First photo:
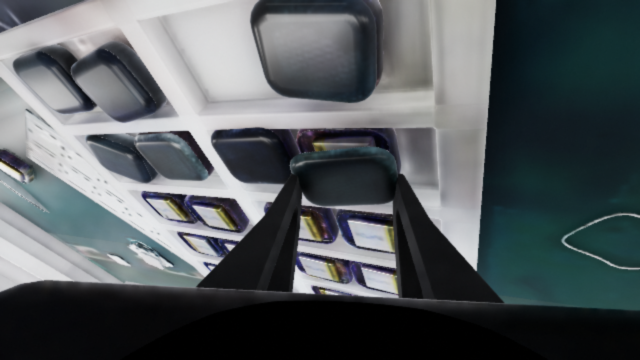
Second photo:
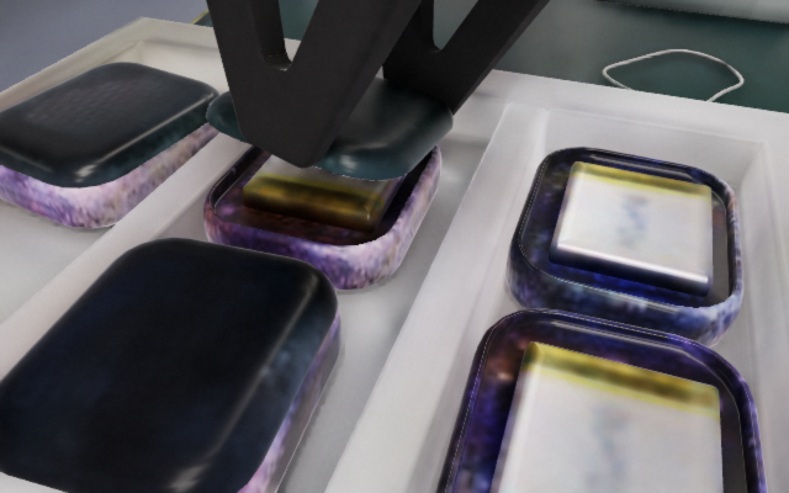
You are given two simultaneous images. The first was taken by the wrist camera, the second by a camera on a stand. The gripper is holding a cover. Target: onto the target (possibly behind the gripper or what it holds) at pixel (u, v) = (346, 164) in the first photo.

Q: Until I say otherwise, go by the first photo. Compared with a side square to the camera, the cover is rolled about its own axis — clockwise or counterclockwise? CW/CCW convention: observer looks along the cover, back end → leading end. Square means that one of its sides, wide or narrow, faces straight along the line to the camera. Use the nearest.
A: counterclockwise

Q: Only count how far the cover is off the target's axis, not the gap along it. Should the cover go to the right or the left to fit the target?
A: It should go to the left.

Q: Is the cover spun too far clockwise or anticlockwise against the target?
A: clockwise

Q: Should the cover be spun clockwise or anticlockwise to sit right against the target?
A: anticlockwise

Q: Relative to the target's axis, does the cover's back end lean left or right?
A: right

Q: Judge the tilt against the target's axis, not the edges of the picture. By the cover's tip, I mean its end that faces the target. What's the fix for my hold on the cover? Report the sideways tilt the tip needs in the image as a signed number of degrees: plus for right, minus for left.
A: 13°
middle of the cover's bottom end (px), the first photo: (345, 178)
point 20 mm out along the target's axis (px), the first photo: (333, 195)
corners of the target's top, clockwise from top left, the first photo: (310, 142), (371, 141), (381, 185), (326, 183)
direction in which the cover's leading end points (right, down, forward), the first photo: [0.13, -0.79, 0.60]
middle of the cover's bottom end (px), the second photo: (339, 118)
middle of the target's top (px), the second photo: (333, 161)
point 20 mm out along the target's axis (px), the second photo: (329, 65)
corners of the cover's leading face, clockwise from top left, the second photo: (181, 120), (304, 66), (464, 116), (390, 193)
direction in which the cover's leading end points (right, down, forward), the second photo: [-0.20, 0.84, 0.50]
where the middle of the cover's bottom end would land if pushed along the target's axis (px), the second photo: (340, 156)
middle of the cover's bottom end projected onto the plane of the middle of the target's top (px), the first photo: (350, 165)

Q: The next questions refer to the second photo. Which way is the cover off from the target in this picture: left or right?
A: right

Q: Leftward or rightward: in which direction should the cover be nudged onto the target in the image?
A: Leftward
